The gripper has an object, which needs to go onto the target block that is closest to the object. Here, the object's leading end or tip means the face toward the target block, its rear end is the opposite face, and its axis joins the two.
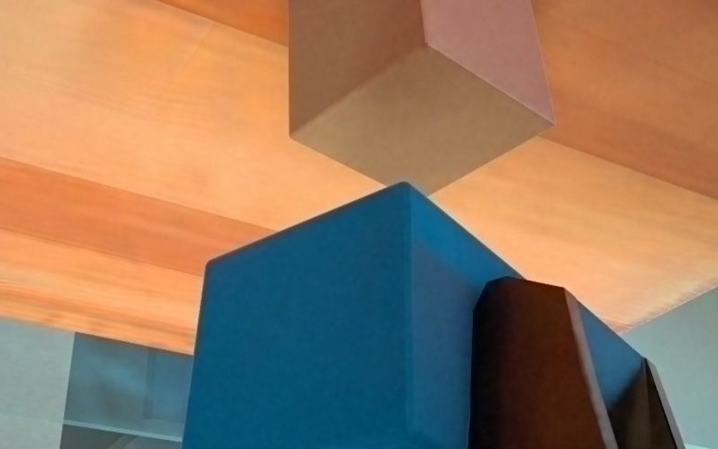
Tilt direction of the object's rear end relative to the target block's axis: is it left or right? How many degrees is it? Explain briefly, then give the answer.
Leading end at (442, 321)
10 mm back along its center line: (445, 393)
If it were straight, that would be at (450, 394)
The difference has a component of 4.8 px left
At about 8.05 px/mm, that's 4.8 / 8.05 = 0.6 mm
Its rear end leans asin(0.6 / 10) = 3° that way, so its leading end points right
Answer: left, 3°

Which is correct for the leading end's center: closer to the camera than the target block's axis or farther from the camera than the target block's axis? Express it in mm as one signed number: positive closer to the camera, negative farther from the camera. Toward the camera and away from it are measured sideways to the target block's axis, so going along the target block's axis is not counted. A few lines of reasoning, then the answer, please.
Leading end at (442, 321), target block at (421, 132)
Gap along the axis ≈ 31.8 mm
Pushed straight on, it lands at (421, 127)
Its miss has a component of 4.5 px closer to the camera
Scale that way ≈ 3.88 px/mm
Offset = 4.5 / 3.88 = 1.2 mm
Answer: +1.2

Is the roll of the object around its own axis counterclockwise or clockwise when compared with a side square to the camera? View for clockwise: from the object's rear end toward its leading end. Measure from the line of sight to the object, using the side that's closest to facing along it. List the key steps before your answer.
Across its leading end, its midline runs from (352, 348) to (545, 290)
Square to the camera, that would run from (330, 322) to (558, 319)
So it's rolled about 32° counterclockwise
Answer: counterclockwise

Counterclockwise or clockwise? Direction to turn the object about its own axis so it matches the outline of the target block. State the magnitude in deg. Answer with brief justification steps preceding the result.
Across its leading end, its midline runs from (352, 348) to (545, 290)
Matched to the target block, that would run from (363, 354) to (534, 283)
So it's rolled about 9° clockwise
Answer: counterclockwise, 9°

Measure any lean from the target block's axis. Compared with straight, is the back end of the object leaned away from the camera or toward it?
Toward the camera

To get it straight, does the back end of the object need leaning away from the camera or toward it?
Away from the camera
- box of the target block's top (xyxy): [284, 39, 561, 204]
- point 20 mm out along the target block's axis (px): (434, 247)
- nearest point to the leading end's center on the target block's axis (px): (442, 325)
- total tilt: 4°
